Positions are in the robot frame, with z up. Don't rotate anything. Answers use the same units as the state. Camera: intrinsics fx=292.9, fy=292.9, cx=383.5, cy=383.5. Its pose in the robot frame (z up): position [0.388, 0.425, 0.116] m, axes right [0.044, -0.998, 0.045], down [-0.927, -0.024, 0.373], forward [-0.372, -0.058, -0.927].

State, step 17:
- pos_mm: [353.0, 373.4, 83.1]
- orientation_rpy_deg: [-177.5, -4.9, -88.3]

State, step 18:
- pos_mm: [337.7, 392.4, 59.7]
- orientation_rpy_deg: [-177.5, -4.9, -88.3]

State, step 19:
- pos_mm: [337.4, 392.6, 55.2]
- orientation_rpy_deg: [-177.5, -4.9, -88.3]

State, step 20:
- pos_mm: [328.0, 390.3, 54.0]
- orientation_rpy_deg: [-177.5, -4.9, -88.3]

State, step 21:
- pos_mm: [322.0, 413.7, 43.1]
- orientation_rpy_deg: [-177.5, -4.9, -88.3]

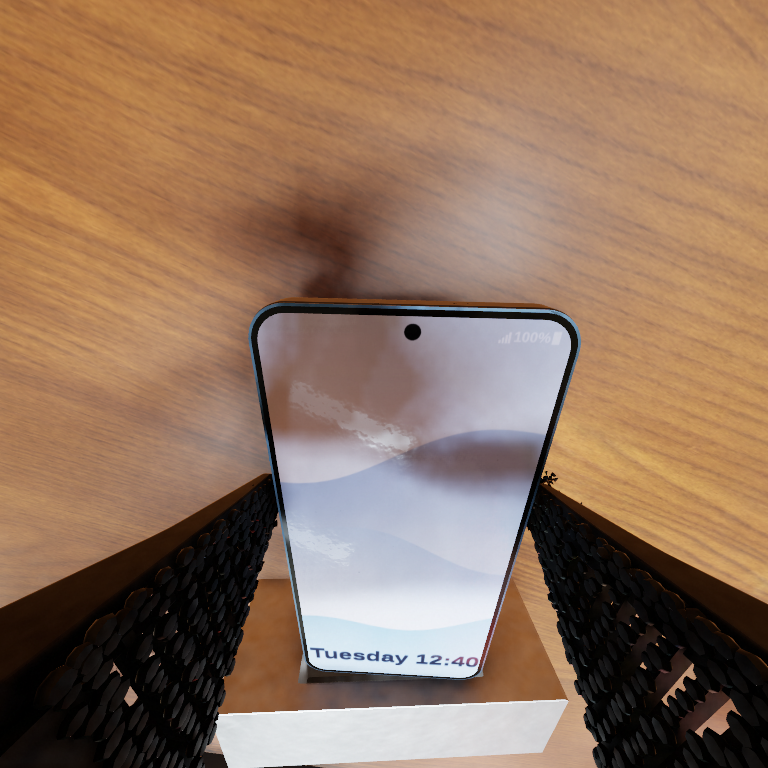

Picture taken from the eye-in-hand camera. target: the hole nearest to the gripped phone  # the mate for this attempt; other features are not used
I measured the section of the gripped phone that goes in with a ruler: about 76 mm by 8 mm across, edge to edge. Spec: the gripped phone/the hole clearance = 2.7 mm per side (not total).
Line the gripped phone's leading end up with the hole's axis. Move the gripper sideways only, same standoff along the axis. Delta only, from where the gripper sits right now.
[0.0, 0.0, -1.6]
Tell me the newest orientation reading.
[-177.5, -4.9, -88.3]
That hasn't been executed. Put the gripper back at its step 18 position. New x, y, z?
[337.7, 392.4, 59.7]
